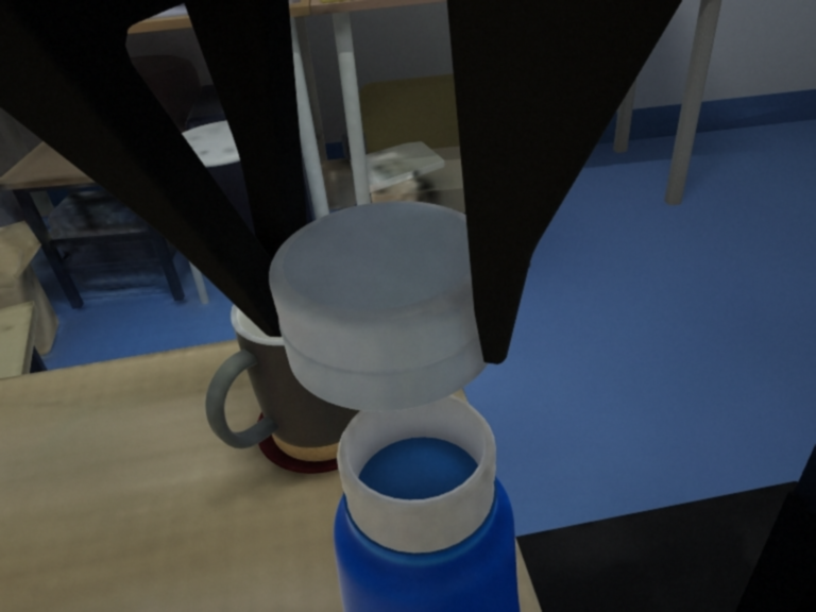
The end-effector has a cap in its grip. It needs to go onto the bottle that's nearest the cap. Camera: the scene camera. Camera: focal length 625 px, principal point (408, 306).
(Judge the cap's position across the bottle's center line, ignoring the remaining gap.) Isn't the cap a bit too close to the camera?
No
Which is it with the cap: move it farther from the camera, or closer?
Move it closer to the camera, 2.1 mm.
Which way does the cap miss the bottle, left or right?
left
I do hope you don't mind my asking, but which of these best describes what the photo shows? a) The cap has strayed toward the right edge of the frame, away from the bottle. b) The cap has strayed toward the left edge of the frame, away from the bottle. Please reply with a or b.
b
